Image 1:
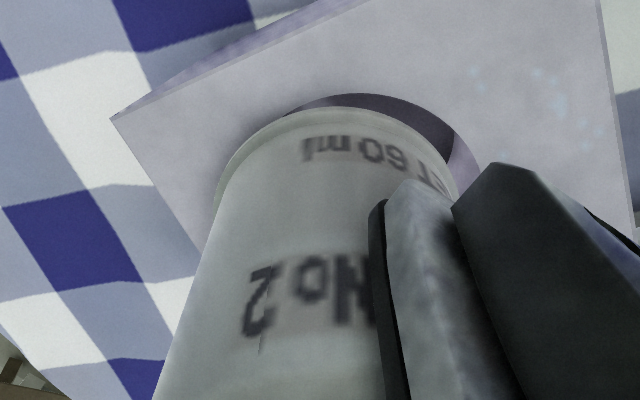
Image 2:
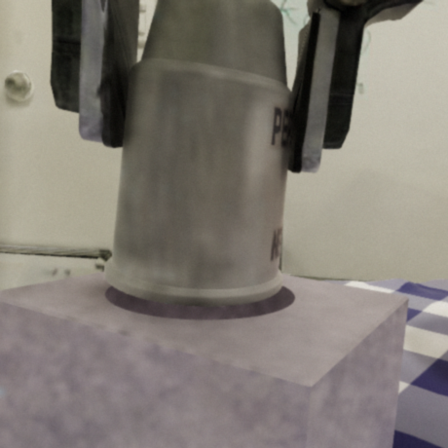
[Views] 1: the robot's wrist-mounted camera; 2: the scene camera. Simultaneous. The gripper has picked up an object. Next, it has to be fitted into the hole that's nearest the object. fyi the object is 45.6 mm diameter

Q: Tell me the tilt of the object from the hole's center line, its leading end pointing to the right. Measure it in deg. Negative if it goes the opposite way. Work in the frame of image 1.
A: -5.2
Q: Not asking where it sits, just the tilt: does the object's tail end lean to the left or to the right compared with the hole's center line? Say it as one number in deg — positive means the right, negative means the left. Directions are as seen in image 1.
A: +5.2
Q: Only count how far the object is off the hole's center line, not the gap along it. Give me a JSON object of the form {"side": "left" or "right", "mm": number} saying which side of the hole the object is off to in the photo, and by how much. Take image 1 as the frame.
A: {"side": "left", "mm": 4.0}
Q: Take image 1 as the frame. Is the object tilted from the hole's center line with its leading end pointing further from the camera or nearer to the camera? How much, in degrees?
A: 0.0 degrees
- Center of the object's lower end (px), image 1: [335, 222]
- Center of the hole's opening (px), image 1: [357, 213]
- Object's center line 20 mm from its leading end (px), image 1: [337, 293]
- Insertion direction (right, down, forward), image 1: [0.11, -0.49, 0.87]
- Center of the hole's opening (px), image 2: [204, 291]
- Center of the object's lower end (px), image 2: [197, 276]
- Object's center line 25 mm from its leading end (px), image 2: [206, 184]
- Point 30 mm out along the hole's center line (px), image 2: [211, 177]
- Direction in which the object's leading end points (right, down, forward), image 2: [-0.14, 0.97, 0.19]
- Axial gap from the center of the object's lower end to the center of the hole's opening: 3.3 mm
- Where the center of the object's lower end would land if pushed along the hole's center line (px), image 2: [197, 288]
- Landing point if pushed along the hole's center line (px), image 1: [337, 213]
